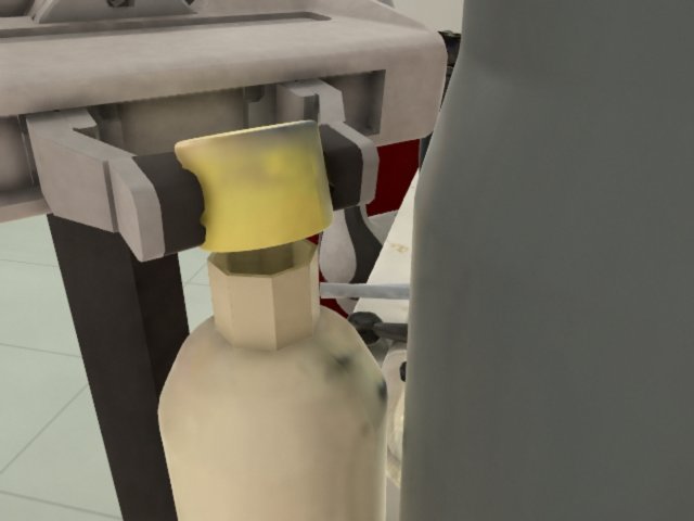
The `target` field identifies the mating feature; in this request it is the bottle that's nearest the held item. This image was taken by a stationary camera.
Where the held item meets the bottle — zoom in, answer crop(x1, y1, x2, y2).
crop(70, 30, 380, 340)
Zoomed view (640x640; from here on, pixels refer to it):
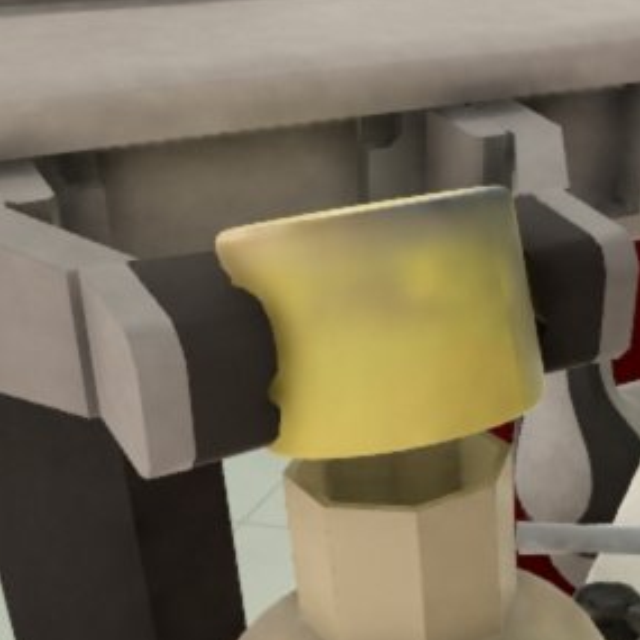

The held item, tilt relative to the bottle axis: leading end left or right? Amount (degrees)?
Right, 6.6°

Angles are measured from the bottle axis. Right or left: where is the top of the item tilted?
left

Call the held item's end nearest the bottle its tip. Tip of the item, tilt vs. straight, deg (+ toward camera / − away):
13.7°

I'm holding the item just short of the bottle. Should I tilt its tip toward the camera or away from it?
Away from the camera.

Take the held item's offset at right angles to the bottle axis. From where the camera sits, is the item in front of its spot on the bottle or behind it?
in front

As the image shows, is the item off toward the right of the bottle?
Yes

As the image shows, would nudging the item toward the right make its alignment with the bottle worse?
Yes

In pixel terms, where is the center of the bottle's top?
(399, 459)

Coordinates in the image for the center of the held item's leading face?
(405, 421)

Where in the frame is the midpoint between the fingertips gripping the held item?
(421, 362)

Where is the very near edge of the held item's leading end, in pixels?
(404, 453)

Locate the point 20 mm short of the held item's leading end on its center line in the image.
(372, 251)

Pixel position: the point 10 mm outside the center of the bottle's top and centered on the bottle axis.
(394, 384)

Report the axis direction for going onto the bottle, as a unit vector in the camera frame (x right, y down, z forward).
[0.01, 0.89, 0.46]

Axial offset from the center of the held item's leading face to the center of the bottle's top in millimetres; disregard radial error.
7.5 mm

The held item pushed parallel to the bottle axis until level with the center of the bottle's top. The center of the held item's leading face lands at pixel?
(410, 478)

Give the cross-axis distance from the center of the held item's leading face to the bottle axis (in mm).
5.6 mm
